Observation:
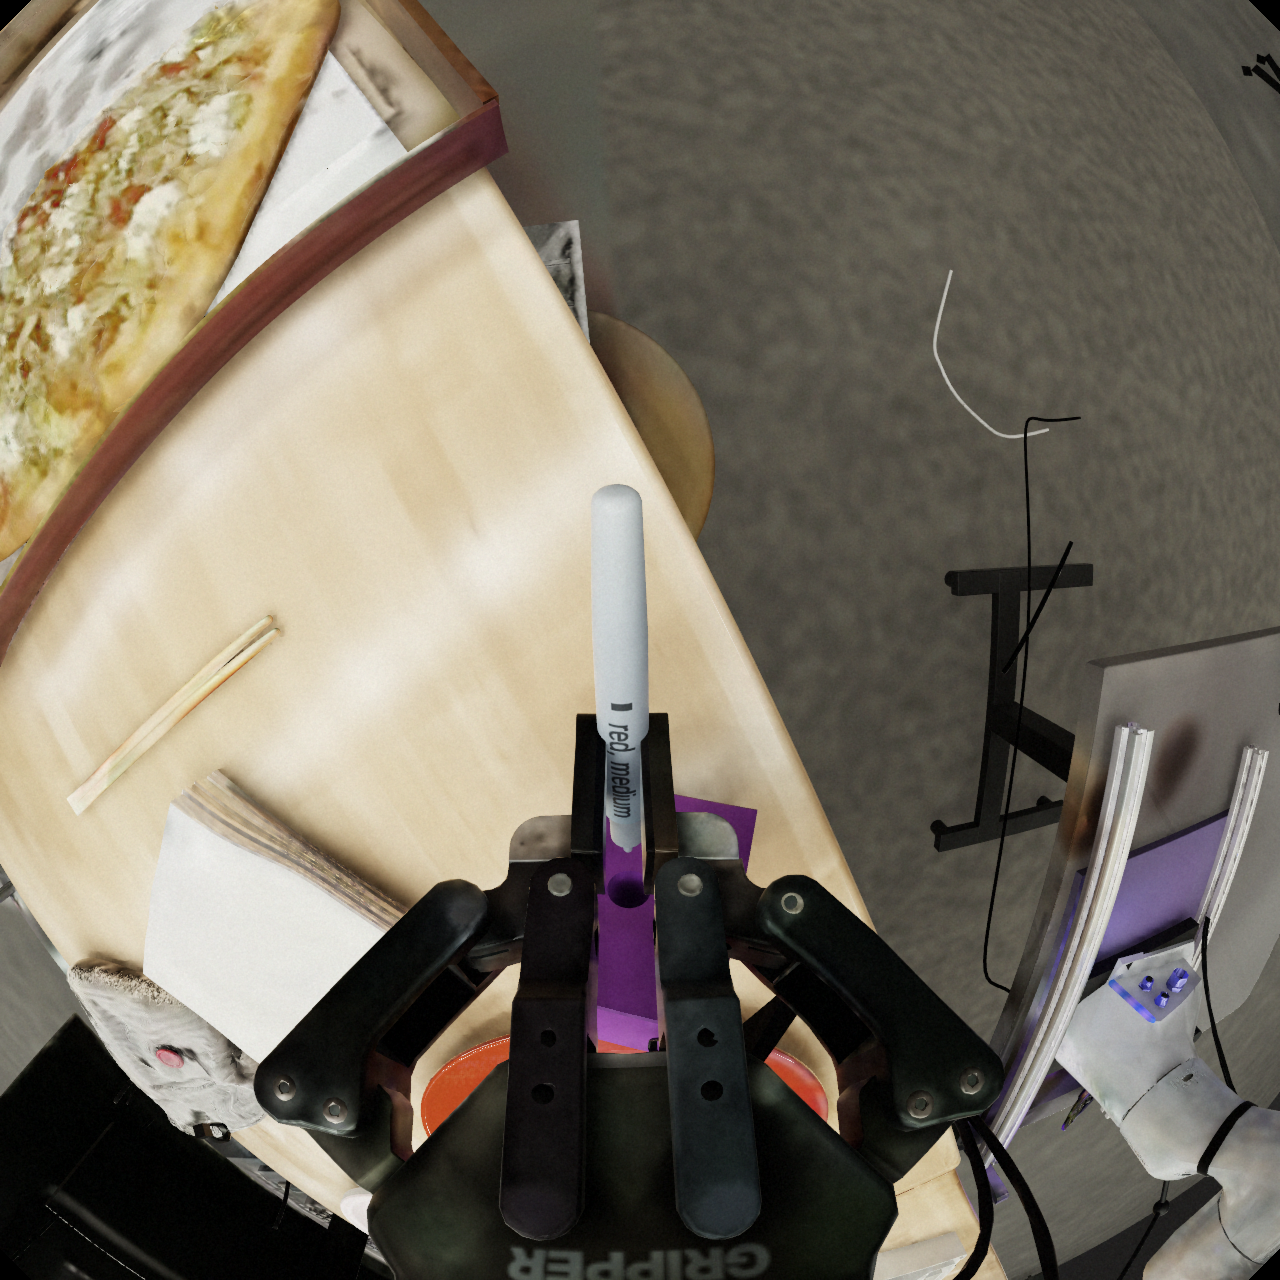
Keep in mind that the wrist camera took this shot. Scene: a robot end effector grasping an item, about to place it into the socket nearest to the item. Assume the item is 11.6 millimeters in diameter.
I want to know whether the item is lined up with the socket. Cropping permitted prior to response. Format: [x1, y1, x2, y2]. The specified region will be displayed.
[530, 750, 720, 940]
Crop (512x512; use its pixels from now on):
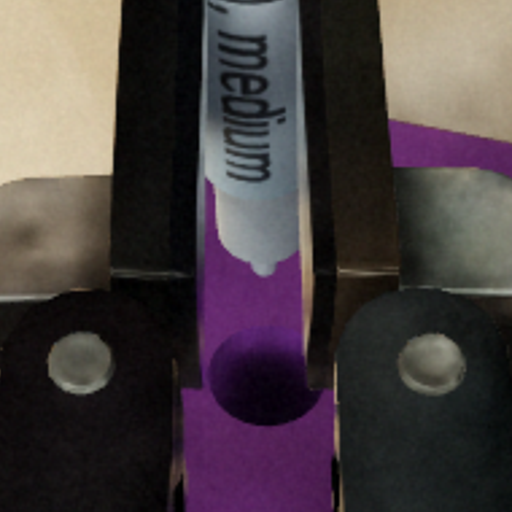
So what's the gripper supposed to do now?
It's lined up and straight, so slide it straight in.
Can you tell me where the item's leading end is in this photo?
(264, 270)
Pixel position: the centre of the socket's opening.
(267, 374)
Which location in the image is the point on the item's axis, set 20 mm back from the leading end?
(260, 165)
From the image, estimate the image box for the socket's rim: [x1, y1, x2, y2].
[208, 325, 326, 426]
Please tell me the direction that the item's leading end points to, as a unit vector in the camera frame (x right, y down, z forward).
[0.00, 0.77, 0.63]
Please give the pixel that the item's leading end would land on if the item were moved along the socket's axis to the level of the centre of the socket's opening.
(266, 374)
